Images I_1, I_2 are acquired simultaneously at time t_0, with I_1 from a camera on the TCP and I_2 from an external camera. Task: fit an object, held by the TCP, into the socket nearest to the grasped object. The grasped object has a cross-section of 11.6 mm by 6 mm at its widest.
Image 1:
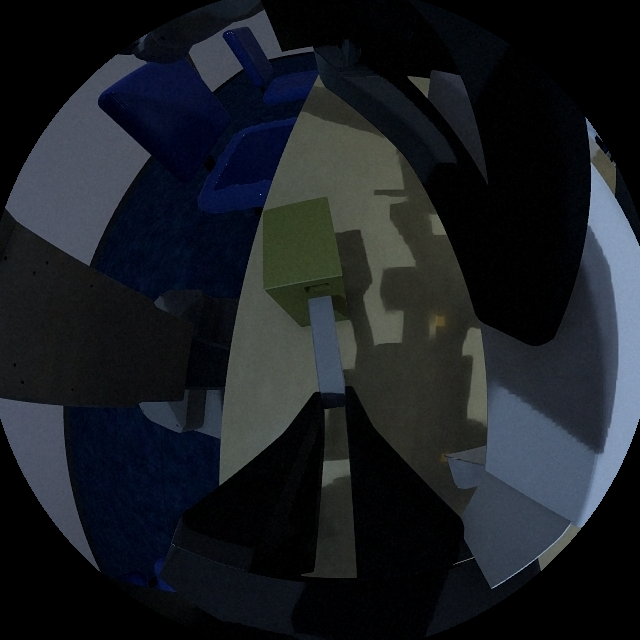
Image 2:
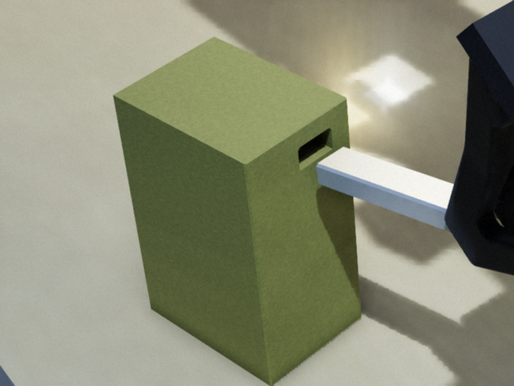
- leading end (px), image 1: [319, 300]
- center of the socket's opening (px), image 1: [317, 287]
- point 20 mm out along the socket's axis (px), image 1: [322, 326]
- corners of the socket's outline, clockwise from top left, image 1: [303, 287], [329, 282], [330, 288], [306, 292]
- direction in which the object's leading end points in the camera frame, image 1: [-0.12, -0.91, 0.39]
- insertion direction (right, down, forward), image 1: [-0.12, -0.95, 0.28]
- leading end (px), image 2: [331, 164]
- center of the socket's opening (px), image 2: [315, 148]
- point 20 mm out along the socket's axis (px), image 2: [371, 176]
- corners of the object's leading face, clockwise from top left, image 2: [315, 164], [345, 145], [347, 165], [318, 183]
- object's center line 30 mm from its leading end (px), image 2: [418, 195]
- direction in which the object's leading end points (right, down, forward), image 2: [-0.70, -0.27, 0.66]
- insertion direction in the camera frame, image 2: [-0.70, -0.38, 0.61]
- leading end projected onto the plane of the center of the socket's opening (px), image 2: [316, 157]
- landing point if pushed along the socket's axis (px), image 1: [318, 290]
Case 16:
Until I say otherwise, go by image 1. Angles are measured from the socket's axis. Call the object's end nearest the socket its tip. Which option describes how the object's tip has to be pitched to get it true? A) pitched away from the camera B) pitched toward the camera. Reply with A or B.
B
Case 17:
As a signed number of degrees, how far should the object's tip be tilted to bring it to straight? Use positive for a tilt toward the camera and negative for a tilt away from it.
+7°
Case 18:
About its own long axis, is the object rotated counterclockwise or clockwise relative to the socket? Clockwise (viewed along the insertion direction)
clockwise
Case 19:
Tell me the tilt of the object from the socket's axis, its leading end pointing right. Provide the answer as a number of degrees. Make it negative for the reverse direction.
-1
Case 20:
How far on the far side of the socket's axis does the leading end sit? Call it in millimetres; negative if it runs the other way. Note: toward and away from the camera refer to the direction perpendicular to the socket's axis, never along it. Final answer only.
+2.8
